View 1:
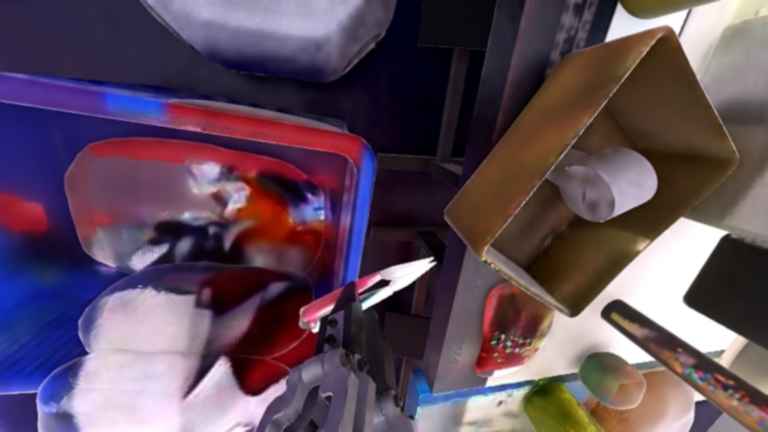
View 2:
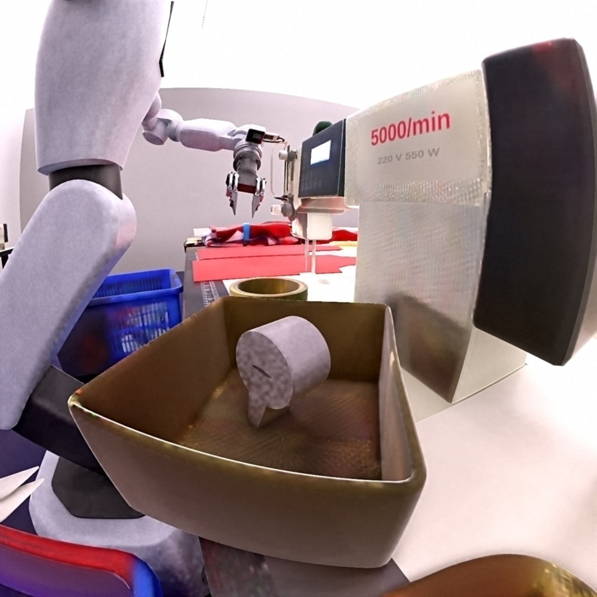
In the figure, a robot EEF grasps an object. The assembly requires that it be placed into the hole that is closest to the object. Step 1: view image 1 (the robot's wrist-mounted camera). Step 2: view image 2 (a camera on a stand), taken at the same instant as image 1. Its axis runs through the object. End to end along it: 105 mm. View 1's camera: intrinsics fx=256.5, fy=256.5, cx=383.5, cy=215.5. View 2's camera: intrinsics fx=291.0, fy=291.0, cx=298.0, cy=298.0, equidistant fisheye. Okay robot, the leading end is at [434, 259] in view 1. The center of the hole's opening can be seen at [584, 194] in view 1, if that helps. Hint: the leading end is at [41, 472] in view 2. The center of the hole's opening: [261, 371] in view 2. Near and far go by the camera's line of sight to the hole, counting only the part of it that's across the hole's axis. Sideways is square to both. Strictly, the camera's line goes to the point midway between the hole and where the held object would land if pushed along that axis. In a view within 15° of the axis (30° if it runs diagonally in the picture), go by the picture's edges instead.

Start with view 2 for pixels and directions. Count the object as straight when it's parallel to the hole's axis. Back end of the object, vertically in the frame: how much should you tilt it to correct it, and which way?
10.3°, up

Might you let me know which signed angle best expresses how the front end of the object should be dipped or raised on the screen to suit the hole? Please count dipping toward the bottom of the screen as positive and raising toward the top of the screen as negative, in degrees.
+10.3°

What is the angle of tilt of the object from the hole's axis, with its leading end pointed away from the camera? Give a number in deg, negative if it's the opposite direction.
+0.3

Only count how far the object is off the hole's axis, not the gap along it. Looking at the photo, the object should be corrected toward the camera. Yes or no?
Yes

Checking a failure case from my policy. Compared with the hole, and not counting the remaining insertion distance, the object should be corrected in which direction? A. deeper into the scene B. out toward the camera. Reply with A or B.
B

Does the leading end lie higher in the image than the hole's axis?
no

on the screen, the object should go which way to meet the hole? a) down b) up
b
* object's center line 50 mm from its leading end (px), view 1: [368, 292]
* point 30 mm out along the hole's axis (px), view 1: [542, 213]
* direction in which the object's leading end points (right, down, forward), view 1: [0.87, -0.46, -0.15]
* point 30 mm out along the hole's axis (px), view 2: [208, 396]
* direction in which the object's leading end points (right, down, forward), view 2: [0.56, -0.35, 0.75]
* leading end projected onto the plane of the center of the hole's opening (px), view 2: [261, 377]
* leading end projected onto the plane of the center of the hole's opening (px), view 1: [579, 191]

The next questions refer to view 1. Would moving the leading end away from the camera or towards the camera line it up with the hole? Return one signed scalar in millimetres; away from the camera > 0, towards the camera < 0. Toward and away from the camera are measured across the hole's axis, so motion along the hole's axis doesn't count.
-2.5

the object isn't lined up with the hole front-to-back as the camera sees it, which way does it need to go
forward, toward the camera
